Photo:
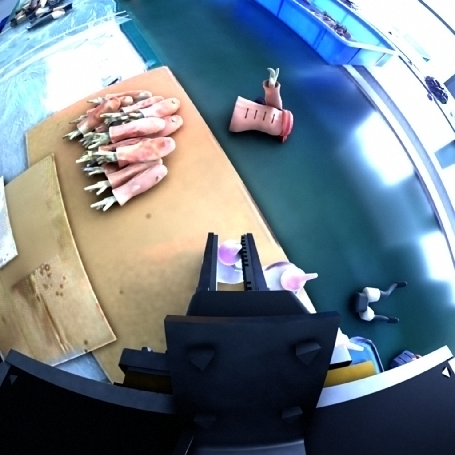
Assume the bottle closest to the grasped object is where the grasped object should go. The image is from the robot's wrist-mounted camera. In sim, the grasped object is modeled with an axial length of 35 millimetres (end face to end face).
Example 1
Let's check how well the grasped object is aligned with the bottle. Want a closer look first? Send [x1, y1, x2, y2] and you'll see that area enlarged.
[180, 200, 280, 300]
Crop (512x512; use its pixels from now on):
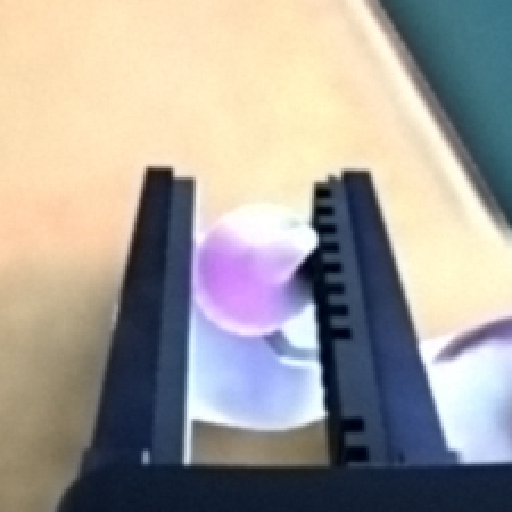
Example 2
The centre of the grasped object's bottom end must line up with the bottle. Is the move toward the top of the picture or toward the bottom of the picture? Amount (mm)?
Down, 5.4 mm
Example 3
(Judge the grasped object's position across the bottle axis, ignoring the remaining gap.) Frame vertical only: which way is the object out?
Toward the top
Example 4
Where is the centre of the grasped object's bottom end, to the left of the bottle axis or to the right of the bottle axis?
Left
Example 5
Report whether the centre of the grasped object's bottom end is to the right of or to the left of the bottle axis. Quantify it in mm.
Left, 8.6 mm
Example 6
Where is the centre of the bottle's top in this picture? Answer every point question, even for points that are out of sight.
(310,315)
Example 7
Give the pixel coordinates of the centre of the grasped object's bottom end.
(248,275)
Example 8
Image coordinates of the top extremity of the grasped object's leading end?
(248,214)
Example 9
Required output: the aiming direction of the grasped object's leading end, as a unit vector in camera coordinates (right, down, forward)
[-0.16, 0.23, 0.96]
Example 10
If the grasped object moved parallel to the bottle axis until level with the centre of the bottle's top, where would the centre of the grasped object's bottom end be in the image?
(248,275)
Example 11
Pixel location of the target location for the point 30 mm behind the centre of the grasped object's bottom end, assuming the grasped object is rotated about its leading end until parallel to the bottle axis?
(295,248)
